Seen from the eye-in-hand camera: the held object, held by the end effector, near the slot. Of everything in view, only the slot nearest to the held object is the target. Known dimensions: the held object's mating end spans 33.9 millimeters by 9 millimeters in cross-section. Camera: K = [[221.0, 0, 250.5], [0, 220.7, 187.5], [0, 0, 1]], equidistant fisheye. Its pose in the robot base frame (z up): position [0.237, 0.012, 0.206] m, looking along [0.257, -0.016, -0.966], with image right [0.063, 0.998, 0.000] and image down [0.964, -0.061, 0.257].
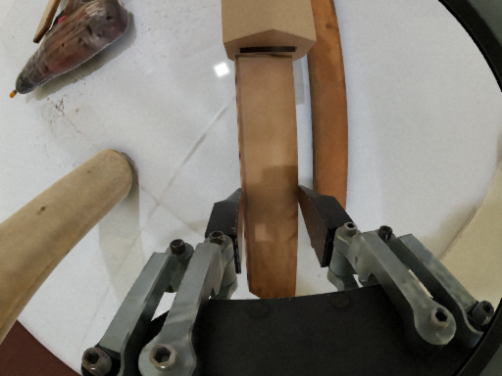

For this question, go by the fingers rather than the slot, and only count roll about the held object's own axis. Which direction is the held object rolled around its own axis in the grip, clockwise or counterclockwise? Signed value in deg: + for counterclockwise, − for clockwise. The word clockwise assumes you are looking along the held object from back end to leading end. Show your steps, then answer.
Across its leading end, its midline runs from (234, 55) to (289, 57)
Square in the fingers, that would run from (234, 57) to (290, 55)
So it's rolled about 9° clockwise
Answer: -9
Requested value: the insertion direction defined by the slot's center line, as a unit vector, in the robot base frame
[-1.00, 0.00, 0.00]
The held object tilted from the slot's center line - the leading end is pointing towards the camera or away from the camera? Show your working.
If it were straight, the held object would be seen about 71° from end-on
It's seen about 68° from end-on
Its back end leans 71 - 68 = 3° towards the camera, so its leading end points away from the camera
Answer: away
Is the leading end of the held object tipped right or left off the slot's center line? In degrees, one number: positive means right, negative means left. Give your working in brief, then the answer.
Leading end at (263, 55)
50 mm back along its center line: (267, 136)
If it were straight, that would be at (268, 136)
The difference has a component of 0.3 px left
At about 1.7 px/mm, that's 0.3 / 1.7 = 0.2 mm
Its back end leans asin(0.2 / 50) = 0° that way
Answer: 0
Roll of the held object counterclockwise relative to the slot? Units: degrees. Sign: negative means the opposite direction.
-9
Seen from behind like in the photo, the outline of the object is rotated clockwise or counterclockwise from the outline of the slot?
clockwise
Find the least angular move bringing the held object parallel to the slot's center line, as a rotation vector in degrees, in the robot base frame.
[0, 3, 1]
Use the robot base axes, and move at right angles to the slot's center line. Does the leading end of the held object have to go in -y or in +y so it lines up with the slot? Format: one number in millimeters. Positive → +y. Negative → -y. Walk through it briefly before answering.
Move right ≈ 3.6 mm, along [0.00, 1.00, 0.09]
Move away from the camera ≈ 0.8 mm, along [0.00, 0.09, -1.00]
y: 3.6 × 1.0 + 0.8 × 0.09 = 3.7 mm
Answer: 3.7
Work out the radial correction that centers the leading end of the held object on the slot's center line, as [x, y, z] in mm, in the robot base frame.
[0.0, 3.7, -0.5]
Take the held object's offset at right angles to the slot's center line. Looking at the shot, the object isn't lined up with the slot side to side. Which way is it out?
Left
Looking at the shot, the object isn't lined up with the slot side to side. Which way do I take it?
Right
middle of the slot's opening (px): (268, 49)
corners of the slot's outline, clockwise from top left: (239, 47), (298, 46), (295, 51), (240, 53)
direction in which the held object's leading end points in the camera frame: [-0.05, -0.98, -0.21]
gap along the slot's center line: 4.6 mm
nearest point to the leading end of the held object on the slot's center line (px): (269, 55)
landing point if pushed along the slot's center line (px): (262, 49)
